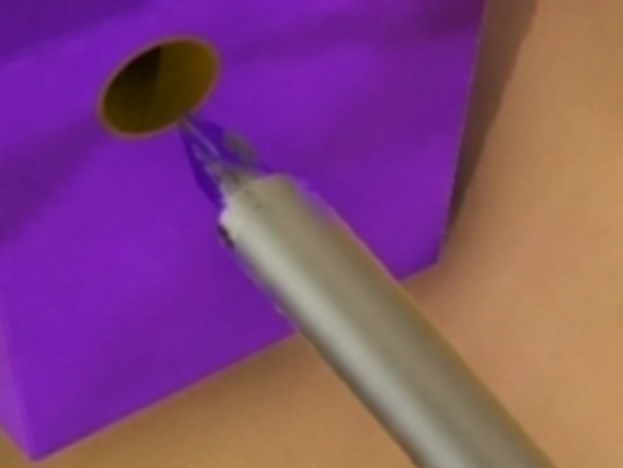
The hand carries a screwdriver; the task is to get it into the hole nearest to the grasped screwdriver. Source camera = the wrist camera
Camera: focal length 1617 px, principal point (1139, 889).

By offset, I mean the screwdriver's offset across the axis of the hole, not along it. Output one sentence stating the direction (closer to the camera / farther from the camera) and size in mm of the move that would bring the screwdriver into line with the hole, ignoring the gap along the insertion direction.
Move it 3.1 mm farther from the camera.
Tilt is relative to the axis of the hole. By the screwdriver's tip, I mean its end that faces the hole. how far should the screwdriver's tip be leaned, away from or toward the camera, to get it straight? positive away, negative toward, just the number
-7.9°
